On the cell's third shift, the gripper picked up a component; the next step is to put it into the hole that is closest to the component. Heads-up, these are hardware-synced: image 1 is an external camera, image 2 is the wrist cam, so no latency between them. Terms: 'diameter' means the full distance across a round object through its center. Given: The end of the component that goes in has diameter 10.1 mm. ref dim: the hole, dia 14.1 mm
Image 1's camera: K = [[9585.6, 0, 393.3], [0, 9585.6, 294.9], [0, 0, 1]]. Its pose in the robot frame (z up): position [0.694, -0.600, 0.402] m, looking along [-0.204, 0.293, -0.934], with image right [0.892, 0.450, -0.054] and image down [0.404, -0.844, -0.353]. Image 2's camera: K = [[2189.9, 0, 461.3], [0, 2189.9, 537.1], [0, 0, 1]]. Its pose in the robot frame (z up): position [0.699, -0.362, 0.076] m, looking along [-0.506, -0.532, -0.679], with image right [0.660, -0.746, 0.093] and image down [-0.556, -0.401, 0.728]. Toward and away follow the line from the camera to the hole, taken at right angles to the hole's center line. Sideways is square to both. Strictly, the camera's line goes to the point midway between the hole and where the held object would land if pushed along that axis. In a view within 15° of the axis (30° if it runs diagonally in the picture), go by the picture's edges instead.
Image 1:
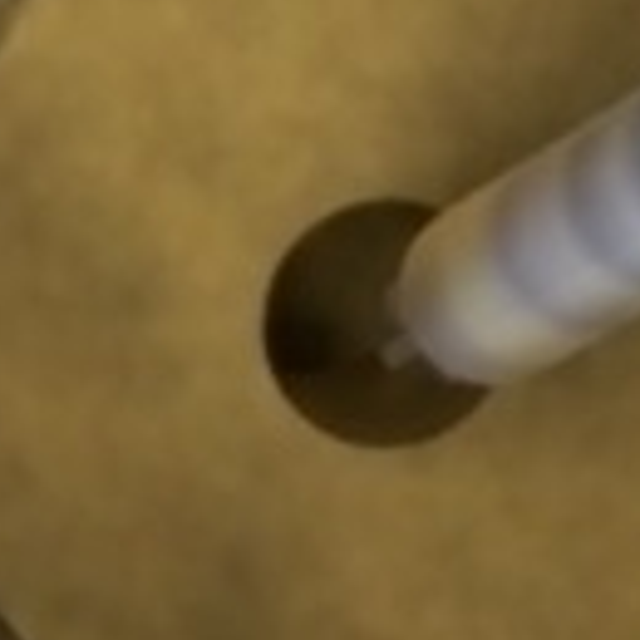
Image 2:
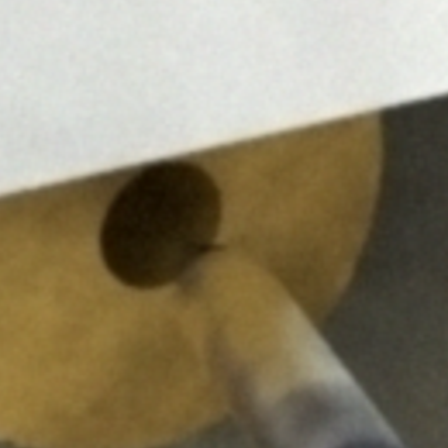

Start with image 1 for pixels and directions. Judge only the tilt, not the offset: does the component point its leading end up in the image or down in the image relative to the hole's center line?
down
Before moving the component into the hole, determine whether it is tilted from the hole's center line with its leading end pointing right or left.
left
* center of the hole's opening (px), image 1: (387, 324)
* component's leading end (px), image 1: (399, 346)
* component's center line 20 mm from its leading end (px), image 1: (527, 271)
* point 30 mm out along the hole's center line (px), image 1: (485, 407)
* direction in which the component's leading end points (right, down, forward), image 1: [-0.34, 0.20, 0.92]
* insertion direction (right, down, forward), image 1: [-0.17, -0.14, 0.97]
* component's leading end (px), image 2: (196, 255)
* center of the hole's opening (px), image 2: (162, 225)
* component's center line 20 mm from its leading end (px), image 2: (241, 321)
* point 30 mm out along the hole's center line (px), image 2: (328, 366)
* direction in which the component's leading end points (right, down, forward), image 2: [-0.31, -0.41, 0.86]
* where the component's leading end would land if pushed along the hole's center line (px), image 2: (164, 228)
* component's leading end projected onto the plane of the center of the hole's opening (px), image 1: (380, 330)
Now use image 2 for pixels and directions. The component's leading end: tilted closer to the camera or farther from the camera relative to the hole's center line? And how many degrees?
22° farther
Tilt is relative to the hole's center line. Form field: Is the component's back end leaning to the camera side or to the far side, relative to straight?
The back end leans 22° to the camera side.
